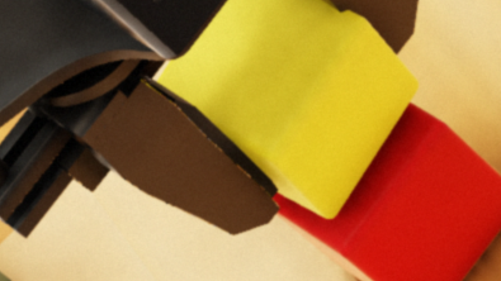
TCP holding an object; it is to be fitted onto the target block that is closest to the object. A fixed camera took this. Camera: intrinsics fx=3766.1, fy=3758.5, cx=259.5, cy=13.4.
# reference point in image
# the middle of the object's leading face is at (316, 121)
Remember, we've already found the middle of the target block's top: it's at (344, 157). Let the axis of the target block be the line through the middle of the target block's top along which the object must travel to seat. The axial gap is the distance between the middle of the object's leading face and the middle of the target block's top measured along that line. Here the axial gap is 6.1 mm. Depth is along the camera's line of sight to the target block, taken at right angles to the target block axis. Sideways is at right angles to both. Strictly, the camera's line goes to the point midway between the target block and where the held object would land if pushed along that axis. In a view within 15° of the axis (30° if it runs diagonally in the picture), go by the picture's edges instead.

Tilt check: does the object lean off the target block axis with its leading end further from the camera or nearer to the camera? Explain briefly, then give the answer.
If it were straight, the object would be seen about 48° from end-on
It's seen about 32° from end-on
Its rear end leans 48 - 32 = 16° nearer to the camera, so its leading end points further from the camera
So: further

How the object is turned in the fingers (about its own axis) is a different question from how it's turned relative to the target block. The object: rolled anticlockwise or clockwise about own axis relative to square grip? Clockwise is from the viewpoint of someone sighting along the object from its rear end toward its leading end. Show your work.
Across its leading end, its midline runs from (271, 190) to (360, 53)
Square in the fingers, that would run from (265, 186) to (367, 56)
So it's rolled about 6° anticlockwise
So: anticlockwise

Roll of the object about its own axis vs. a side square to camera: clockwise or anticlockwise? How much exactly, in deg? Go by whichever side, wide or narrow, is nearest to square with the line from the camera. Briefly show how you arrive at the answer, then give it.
Across its leading end, its midline runs from (271, 190) to (360, 53)
Square to the camera, that would run from (254, 177) to (377, 65)
So it's rolled about 17° anticlockwise
So: 17° anticlockwise

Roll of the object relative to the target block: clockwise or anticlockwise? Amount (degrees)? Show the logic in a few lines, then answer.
Across its leading end, its midline runs from (271, 190) to (360, 53)
Matched to the target block, that would run from (264, 186) to (367, 56)
So it's rolled about 6° anticlockwise
So: 6° anticlockwise

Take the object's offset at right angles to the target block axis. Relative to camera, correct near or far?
Near

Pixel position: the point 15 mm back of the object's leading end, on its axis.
(285, 87)

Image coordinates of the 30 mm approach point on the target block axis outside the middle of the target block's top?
(251, 73)

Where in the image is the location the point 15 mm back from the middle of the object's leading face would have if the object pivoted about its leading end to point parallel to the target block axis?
(269, 79)

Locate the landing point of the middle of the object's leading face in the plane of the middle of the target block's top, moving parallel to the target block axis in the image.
(334, 138)

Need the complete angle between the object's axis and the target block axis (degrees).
16
